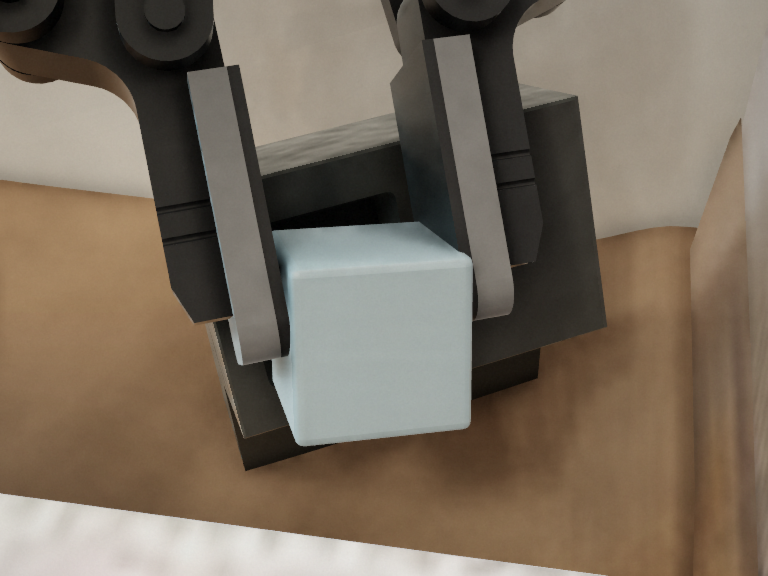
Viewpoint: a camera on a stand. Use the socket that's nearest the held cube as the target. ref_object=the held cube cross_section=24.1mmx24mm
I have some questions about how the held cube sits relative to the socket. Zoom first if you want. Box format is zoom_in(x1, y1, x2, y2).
zoom_in(110, 120, 440, 450)
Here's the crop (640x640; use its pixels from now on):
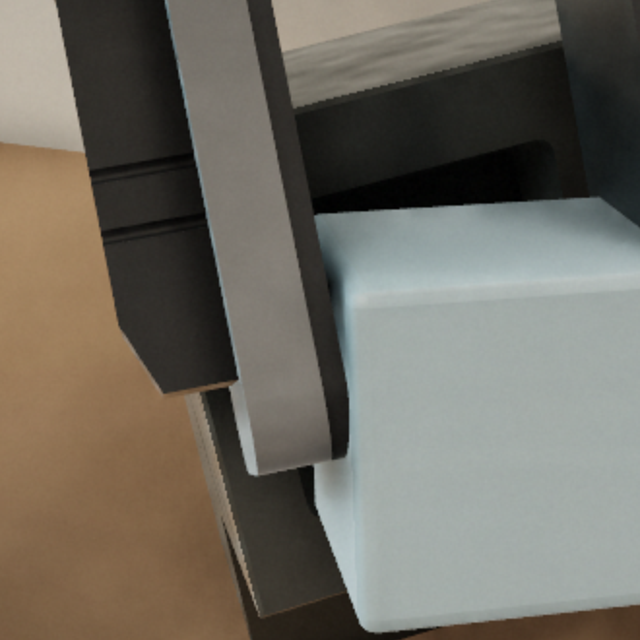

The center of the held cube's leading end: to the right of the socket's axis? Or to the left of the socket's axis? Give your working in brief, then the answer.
Leading end at (461, 354), socket at (429, 330)
Gap along the axis ≈ 8.0 mm
Pushed straight in, it lands at (437, 326)
Its miss has a component of 7.5 px to the right
Scale that way ≈ 12.0 px/mm
Offset = 7.5 / 12.0 = 0.6 mm
=> Right

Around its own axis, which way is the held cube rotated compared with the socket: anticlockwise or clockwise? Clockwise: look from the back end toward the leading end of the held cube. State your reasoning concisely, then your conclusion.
Across its leading end, its midline runs from (307, 366) to (610, 342)
Matched to the socket, that would run from (311, 394) to (607, 314)
So it's rolled about 11° clockwise
=> Clockwise

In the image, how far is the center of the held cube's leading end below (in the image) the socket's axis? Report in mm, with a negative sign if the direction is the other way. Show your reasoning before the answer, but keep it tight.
Leading end at (461, 354), socket at (429, 330)
Gap along the axis ≈ 8.0 mm
Pushed straight in, it lands at (437, 326)
Its miss has a component of 3.8 px toward the top of the picture
Scale that way ≈ 11.79 px/mm
Offset = 3.8 / 11.79 = 0.3 mm
=> -0.3

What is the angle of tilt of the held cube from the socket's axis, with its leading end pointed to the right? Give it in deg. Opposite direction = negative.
3

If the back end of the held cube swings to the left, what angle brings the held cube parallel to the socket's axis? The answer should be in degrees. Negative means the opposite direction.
-3

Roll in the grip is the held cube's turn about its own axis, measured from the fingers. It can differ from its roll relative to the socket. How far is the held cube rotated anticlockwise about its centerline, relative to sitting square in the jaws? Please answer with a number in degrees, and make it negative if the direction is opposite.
-6

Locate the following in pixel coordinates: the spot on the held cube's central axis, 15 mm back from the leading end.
(504, 412)

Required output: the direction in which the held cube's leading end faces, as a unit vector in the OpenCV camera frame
[-0.23, -0.26, 0.94]

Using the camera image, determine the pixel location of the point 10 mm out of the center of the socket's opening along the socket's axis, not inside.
(460, 366)
